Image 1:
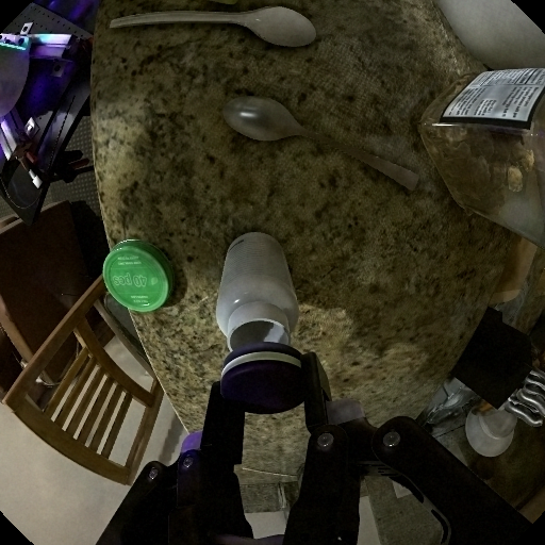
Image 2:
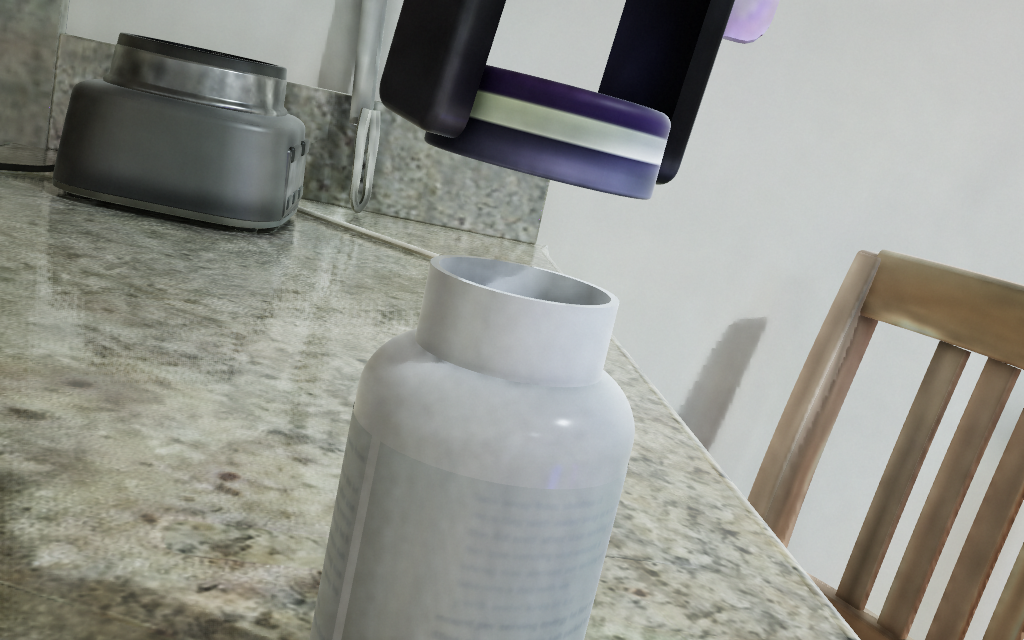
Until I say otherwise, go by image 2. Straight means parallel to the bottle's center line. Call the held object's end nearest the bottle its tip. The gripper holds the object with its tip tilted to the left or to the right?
The tip is tilted to the left.
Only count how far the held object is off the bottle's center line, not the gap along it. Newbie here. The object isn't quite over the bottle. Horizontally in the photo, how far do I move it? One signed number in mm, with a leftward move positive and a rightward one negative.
-2 mm
